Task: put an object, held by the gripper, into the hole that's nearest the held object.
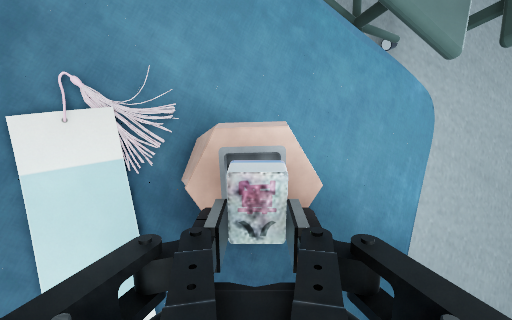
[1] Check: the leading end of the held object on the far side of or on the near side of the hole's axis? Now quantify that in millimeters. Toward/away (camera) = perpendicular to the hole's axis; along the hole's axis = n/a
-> Near side, 5 mm
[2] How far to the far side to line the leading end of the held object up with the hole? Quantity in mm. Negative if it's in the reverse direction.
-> 5
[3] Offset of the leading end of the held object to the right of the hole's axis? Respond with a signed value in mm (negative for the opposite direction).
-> 3
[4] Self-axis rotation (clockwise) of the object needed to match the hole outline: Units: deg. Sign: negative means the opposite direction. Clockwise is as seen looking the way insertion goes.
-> -2
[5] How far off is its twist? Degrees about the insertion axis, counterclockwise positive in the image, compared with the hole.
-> -2
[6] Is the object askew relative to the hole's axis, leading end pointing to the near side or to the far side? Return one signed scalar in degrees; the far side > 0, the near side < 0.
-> 0
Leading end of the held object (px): x=257, y=194
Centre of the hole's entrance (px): x=253, y=186
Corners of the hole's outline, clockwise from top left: x=223, y=153, x=280, y=151, x=281, y=218, x=227, y=219
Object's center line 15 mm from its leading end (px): x=257, y=204
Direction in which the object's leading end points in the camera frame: [0.01, -0.28, 0.96]
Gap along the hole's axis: 22 mm
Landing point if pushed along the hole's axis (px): x=257, y=180
